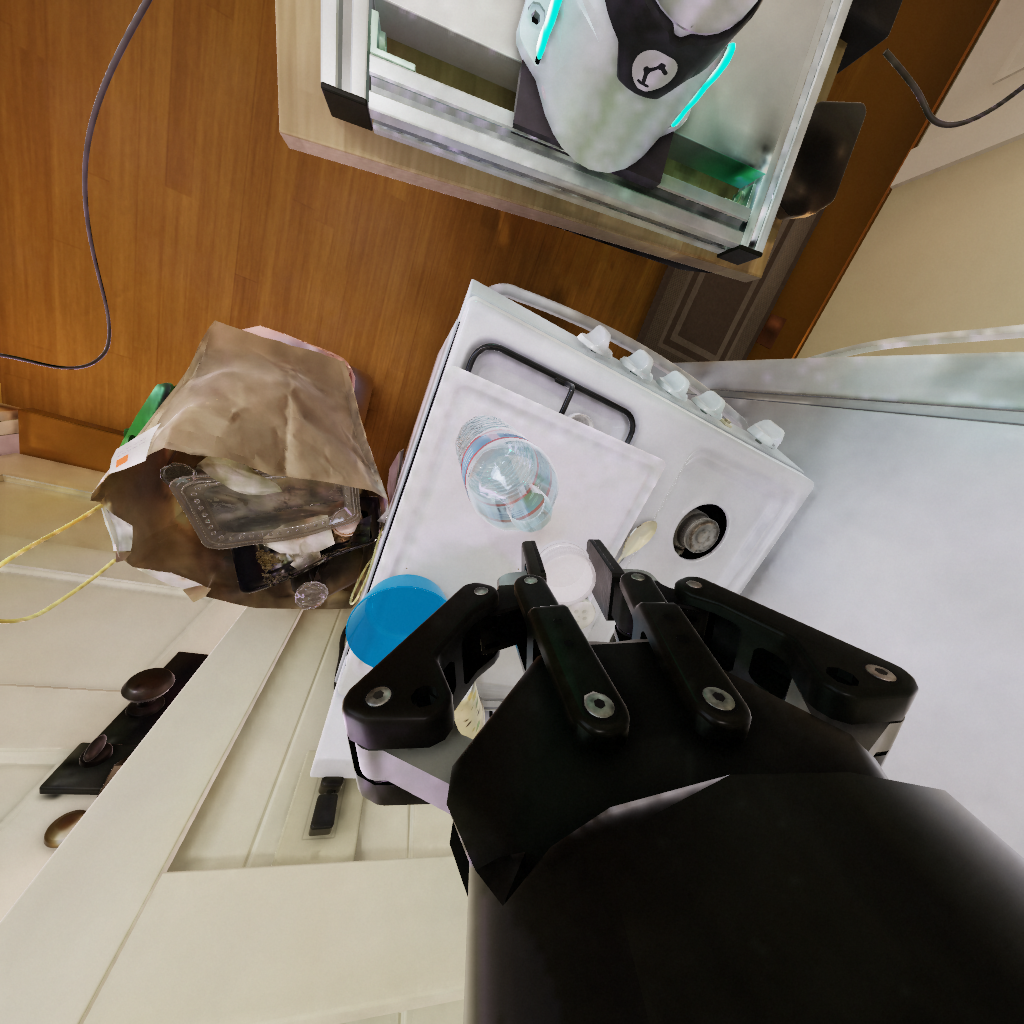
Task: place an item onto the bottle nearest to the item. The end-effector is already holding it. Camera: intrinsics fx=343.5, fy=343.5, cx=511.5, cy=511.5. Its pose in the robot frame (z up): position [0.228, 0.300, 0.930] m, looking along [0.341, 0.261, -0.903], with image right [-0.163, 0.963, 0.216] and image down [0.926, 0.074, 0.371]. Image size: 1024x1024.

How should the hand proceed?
Swing the item's back end 10° right and 4° down in the image, pivoting on its leading end. Move the item 5.2 mm left and 14.1 mm up in the image. Then push it straight on.

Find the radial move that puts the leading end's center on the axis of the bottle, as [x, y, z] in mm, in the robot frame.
[-13.0, -7.5, 0.0]

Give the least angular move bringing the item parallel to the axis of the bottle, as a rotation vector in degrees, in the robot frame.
[-10, 2, 0]

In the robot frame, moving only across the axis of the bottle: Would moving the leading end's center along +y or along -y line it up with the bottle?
-y

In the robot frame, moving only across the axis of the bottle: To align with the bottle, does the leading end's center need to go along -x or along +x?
-x

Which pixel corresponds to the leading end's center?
(561, 565)

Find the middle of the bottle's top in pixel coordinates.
(532, 513)

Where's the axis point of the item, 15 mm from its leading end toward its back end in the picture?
(567, 581)

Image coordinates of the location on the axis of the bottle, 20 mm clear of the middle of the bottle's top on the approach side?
(542, 527)

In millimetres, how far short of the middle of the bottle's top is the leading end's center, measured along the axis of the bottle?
35.5 mm

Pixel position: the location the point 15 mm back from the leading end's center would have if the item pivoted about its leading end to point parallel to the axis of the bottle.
(572, 583)

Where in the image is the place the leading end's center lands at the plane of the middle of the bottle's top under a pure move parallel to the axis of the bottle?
(540, 534)
